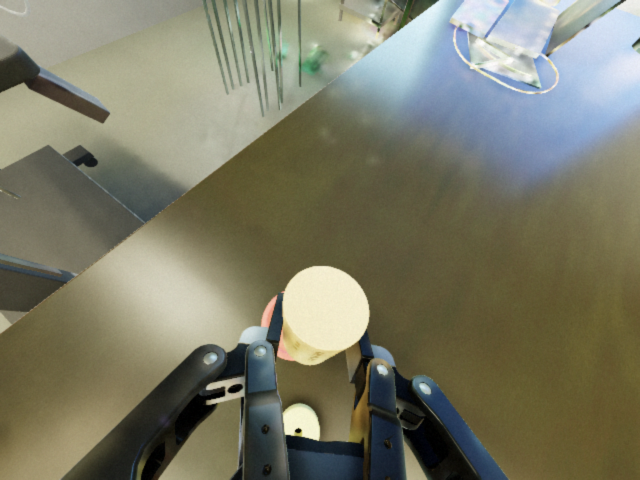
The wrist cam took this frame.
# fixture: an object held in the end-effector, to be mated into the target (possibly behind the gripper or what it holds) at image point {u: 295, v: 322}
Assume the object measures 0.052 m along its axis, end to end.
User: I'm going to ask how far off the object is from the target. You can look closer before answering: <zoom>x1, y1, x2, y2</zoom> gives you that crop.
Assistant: <zoom>230, 240, 400, 410</zoom>
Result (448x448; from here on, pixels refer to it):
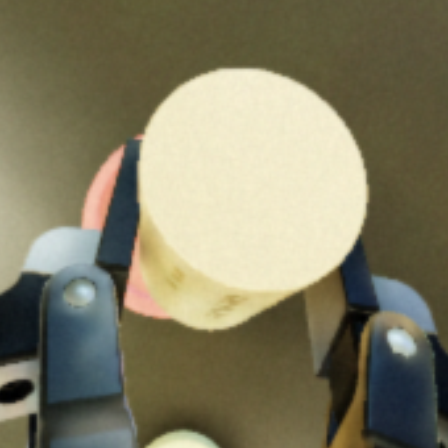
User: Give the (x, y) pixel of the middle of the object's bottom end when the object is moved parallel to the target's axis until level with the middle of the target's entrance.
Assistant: [205, 249]
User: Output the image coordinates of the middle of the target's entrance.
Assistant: [173, 217]
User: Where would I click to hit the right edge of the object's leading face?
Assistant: [277, 252]
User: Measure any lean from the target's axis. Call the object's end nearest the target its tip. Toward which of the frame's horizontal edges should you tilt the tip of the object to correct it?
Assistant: Toward the top edge
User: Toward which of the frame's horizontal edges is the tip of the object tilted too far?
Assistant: Toward the bottom edge
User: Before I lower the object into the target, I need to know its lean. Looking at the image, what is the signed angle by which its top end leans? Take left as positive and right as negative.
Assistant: -7°
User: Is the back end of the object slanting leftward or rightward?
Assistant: It slants rightward.
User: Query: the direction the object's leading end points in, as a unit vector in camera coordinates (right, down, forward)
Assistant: [-0.22, 0.64, 0.73]
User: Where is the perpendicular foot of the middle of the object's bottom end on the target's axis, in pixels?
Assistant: [173, 213]
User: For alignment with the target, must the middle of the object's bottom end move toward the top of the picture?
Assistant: yes
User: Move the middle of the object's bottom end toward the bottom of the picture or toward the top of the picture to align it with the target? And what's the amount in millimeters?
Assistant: up, 9 mm
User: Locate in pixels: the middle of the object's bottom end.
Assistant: [209, 250]
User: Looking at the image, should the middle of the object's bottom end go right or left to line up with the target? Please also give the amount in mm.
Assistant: left, 10 mm
